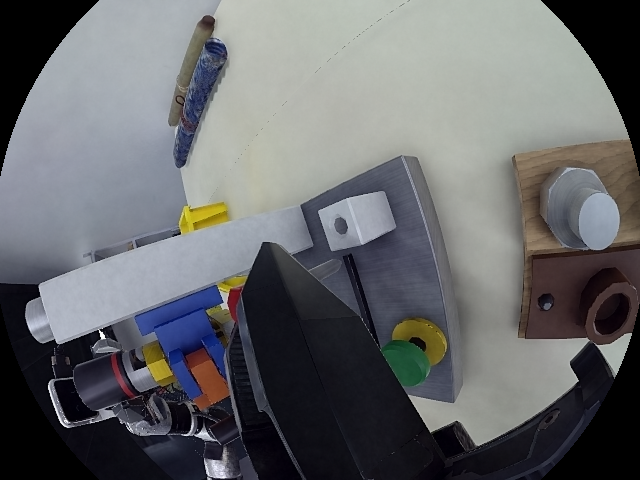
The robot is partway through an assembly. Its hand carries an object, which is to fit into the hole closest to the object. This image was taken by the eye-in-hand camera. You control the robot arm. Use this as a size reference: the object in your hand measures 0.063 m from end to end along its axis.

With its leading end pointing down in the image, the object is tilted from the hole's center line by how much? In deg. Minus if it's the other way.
1
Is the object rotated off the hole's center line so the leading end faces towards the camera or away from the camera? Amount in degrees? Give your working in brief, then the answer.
If it were straight, the object would be seen about 47° from end-on
It's seen about 33° from end-on
Its tail end leans 47 - 33 = 14° towards the camera, so its leading end points away from the camera
Final answer: 14° away
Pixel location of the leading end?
(339, 262)
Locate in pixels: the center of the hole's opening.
(338, 226)
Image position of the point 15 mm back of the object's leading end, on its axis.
(323, 270)
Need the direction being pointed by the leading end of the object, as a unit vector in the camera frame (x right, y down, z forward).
[0.56, -0.17, 0.81]
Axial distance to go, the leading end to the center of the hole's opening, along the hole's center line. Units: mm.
4.6 mm
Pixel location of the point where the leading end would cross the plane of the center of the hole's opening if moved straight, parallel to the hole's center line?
(345, 259)
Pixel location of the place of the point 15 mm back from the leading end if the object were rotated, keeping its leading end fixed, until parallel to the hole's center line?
(319, 273)
